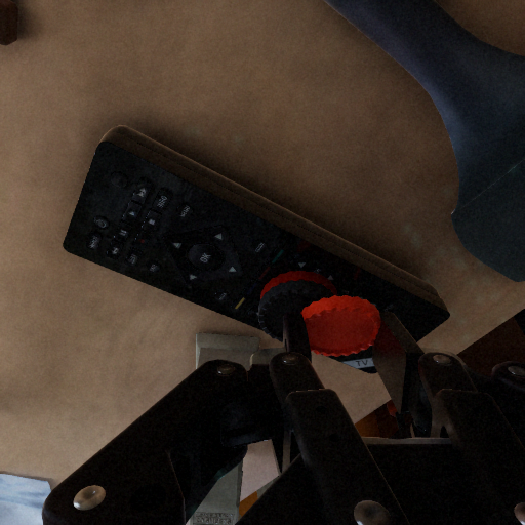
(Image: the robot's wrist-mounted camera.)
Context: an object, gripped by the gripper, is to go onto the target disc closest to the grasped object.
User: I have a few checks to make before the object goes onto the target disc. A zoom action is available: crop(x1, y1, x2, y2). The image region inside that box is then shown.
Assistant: crop(160, 200, 450, 490)
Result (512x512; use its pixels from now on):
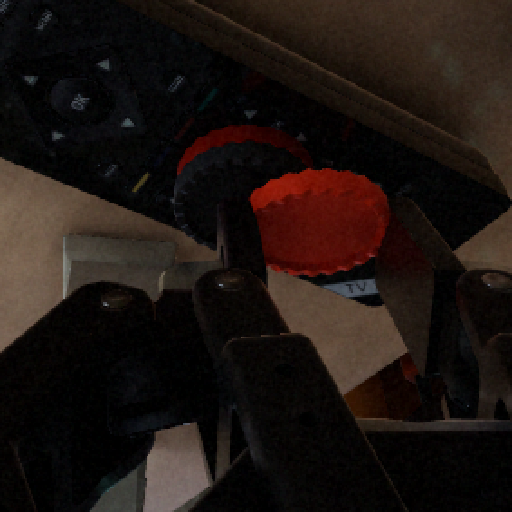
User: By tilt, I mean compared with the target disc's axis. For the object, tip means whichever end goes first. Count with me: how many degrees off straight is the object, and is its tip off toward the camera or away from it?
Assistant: 6 degrees, toward the camera.
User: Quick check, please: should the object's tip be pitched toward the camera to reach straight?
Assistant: No
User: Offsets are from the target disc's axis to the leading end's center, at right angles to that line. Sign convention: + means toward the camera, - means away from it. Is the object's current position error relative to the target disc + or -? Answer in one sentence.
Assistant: The error is +.
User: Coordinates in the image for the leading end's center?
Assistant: x=313, y=213
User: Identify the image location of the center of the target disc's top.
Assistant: x=245, y=210
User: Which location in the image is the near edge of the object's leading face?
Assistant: x=310, y=167
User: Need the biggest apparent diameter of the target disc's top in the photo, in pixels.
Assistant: 144 px
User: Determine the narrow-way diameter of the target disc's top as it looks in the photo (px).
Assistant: 96 px
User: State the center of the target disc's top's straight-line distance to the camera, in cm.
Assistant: 17.3 cm
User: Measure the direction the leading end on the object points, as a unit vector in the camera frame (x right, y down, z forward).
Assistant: [0.00, -0.73, 0.69]
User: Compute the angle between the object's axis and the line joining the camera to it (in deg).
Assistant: 55°
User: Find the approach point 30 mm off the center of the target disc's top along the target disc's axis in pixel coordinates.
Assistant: x=252, y=323
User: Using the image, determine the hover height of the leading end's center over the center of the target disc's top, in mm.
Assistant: 3.6 mm
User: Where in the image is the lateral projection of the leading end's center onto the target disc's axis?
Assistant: x=245, y=222
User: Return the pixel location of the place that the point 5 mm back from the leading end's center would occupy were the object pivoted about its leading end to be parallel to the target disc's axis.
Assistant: x=316, y=230
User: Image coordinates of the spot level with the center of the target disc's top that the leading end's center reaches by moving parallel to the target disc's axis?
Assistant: x=311, y=201
